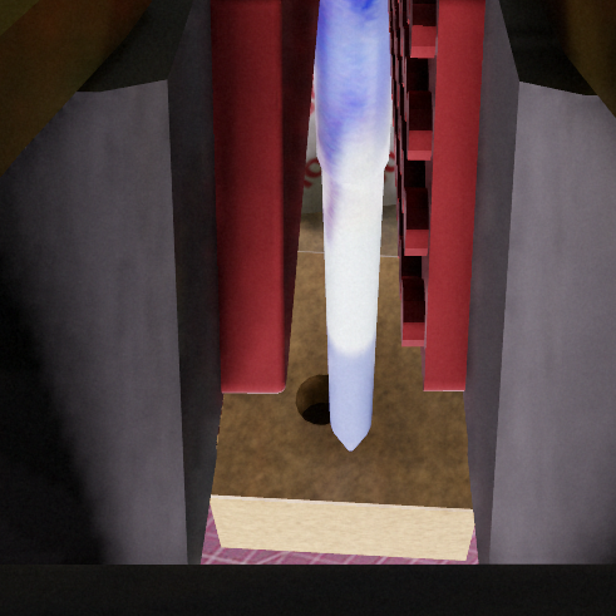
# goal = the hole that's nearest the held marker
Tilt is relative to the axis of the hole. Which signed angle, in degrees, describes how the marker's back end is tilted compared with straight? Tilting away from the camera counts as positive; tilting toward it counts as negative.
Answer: -3.0°
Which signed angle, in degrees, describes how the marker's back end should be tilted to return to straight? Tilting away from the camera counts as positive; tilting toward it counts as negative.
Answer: +3.0°
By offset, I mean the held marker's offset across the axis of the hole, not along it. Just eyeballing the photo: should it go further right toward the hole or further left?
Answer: It should go further left.
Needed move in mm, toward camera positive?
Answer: -9.7 mm
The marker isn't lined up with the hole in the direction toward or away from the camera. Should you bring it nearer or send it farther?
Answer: Farther
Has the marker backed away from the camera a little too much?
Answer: No
